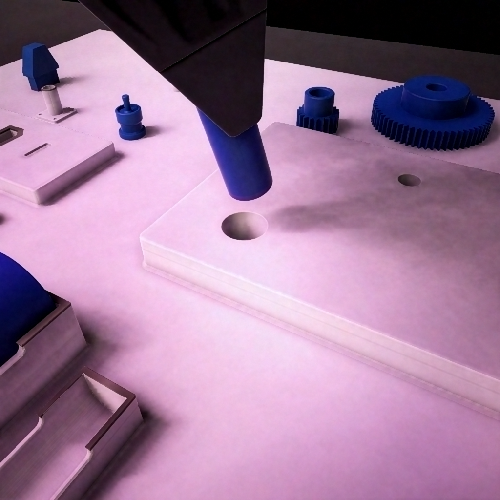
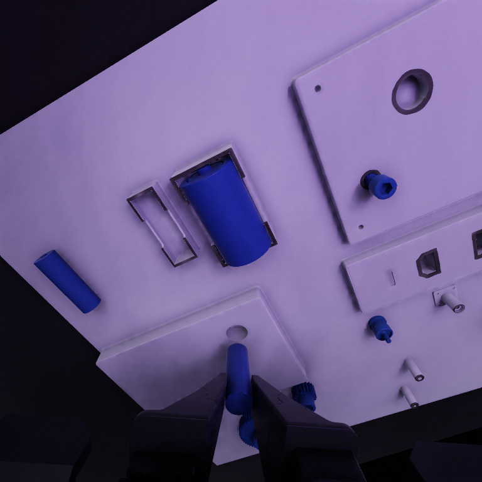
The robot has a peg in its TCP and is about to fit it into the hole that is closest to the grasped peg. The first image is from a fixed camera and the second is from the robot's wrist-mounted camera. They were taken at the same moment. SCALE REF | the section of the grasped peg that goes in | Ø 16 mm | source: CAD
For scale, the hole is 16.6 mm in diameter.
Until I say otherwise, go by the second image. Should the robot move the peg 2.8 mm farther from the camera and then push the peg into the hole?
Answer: Not yet. That move goes the wrong way. Tilt the peg's tail end 15° farther from the camera, pivoting on its leading end. Move the peg 2.8 mm closer to the camera. Then guide it straight in.
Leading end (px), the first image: (250, 185)
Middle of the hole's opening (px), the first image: (244, 225)
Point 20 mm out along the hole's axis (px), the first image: (242, 178)
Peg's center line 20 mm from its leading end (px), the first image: (235, 138)
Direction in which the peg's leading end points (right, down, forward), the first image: [0.24, 0.64, 0.73]
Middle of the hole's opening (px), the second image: (236, 333)
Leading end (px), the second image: (237, 352)
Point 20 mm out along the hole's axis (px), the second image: (237, 354)
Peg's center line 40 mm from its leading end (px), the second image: (238, 392)
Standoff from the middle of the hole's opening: 16.1 mm
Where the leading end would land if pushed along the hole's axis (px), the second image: (236, 335)
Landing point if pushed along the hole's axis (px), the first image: (251, 222)
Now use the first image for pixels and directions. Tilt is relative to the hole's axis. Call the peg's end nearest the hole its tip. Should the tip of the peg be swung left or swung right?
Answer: It should be swung left.
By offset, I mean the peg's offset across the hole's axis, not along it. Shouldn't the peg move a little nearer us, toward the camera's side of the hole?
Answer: Yes
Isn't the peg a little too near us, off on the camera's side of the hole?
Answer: No
